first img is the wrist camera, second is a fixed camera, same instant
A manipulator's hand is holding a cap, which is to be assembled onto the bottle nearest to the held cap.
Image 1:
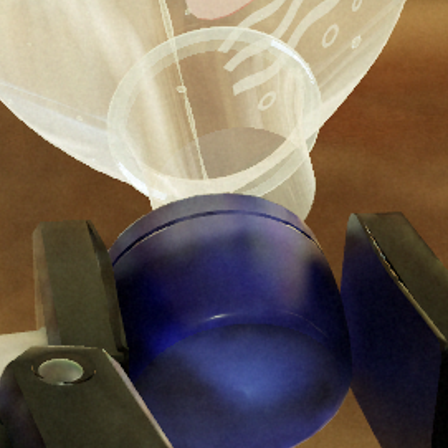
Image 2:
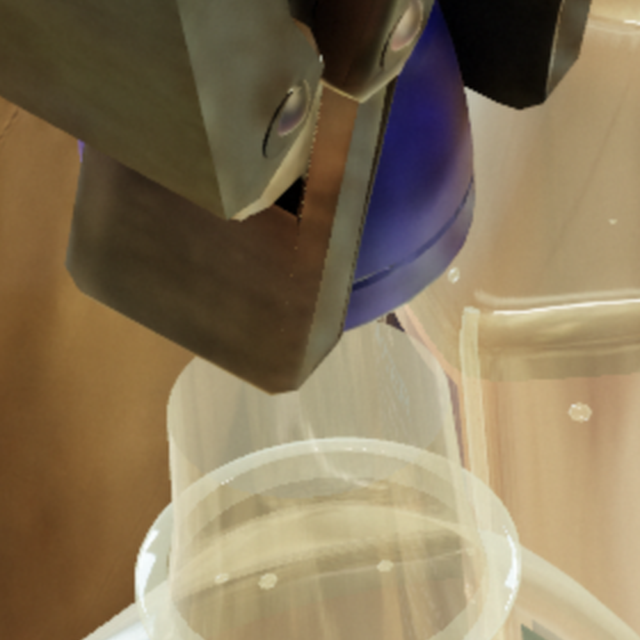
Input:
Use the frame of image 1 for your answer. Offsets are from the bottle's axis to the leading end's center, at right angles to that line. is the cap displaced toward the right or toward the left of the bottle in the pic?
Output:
toward the left

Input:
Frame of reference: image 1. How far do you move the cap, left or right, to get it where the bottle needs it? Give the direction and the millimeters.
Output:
6 mm right

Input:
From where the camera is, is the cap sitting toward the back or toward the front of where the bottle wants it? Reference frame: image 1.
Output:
back

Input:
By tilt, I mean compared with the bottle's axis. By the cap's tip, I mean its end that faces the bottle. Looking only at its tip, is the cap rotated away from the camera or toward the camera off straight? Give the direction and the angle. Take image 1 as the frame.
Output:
Toward the camera, 4°

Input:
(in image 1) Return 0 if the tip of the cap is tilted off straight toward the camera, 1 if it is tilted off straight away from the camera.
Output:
0
